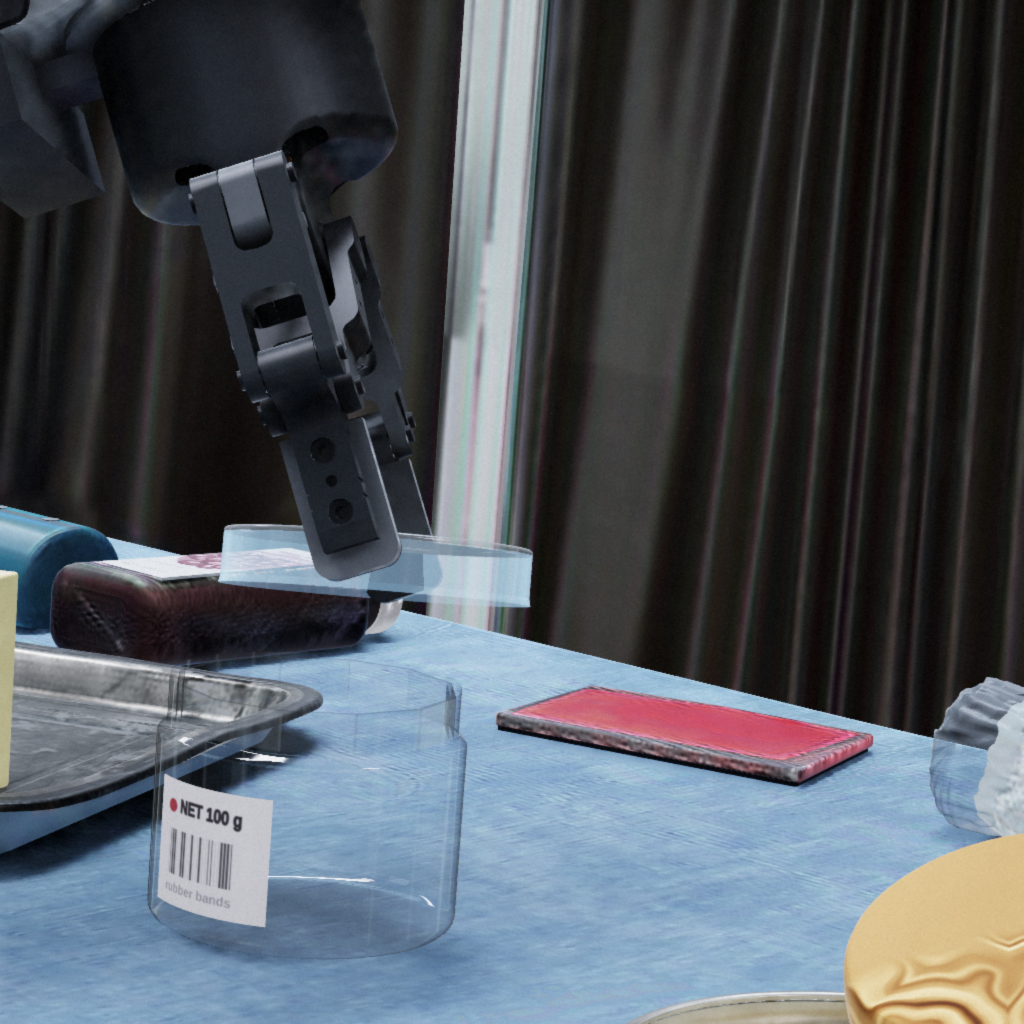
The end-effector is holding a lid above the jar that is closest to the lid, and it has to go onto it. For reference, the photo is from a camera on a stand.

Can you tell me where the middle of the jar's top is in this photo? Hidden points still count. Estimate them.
(317, 683)
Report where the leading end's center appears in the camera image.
(374, 594)
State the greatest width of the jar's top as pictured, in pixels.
280
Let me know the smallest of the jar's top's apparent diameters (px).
54
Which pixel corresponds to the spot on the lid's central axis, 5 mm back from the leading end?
(376, 575)
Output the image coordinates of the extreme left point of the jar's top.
(175, 674)
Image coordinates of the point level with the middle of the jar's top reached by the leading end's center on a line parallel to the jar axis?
(368, 687)
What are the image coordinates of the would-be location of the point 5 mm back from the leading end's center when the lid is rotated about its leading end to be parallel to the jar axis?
(375, 576)
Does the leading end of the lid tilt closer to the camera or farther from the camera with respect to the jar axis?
Closer
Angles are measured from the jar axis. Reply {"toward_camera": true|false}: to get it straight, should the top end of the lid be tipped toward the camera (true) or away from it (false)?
{"toward_camera": true}
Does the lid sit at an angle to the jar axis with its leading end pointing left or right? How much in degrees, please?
1 deg left
